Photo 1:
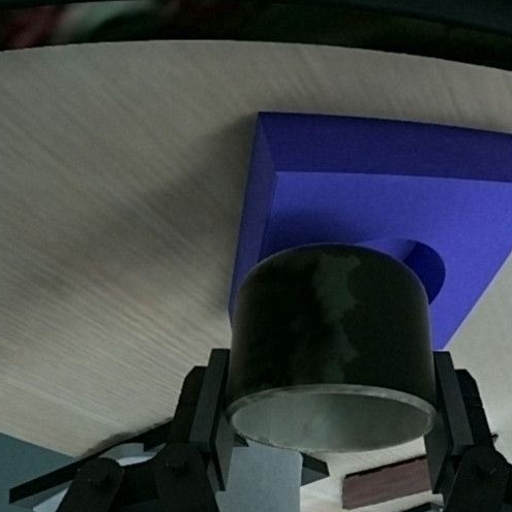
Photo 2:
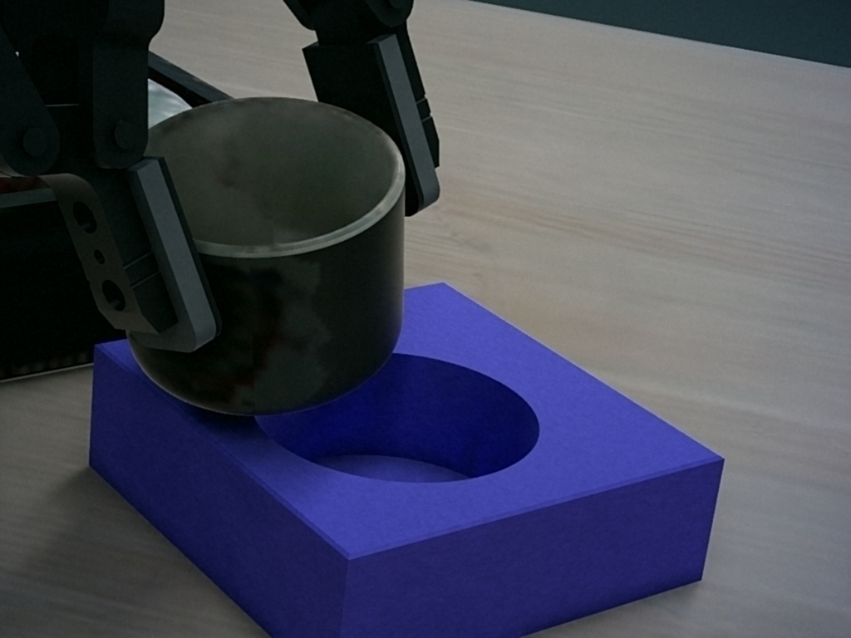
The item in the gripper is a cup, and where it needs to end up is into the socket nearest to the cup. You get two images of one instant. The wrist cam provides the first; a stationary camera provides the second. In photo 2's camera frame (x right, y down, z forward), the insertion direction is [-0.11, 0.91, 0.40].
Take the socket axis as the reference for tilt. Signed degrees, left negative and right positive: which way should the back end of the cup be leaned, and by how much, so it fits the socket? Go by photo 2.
+5.5°

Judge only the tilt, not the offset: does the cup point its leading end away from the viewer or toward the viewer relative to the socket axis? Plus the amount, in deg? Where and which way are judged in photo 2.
13.4° away

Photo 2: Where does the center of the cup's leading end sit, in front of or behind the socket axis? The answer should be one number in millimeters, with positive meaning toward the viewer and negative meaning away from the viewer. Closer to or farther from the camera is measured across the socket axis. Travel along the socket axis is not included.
-3.5

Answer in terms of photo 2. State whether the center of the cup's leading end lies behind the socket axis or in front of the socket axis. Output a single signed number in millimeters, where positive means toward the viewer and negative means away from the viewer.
-3.5

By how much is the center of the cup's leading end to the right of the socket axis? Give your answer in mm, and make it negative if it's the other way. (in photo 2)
-28.9

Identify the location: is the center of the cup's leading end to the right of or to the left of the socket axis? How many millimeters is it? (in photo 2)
28.9 mm left
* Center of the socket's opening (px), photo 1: [366, 296]
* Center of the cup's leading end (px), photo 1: [331, 289]
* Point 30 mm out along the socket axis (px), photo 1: [390, 367]
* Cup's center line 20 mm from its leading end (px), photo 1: [331, 348]
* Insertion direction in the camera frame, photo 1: [-0.19, -0.80, 0.57]
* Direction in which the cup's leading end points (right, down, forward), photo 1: [0.04, -0.86, 0.51]
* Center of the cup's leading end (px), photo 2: [266, 343]
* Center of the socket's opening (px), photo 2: [396, 413]
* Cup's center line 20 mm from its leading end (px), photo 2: [262, 265]
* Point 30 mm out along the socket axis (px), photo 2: [411, 283]
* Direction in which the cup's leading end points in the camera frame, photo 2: [-0.01, 0.80, 0.60]
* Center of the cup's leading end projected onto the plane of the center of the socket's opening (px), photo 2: [261, 392]
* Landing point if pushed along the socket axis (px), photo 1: [322, 261]
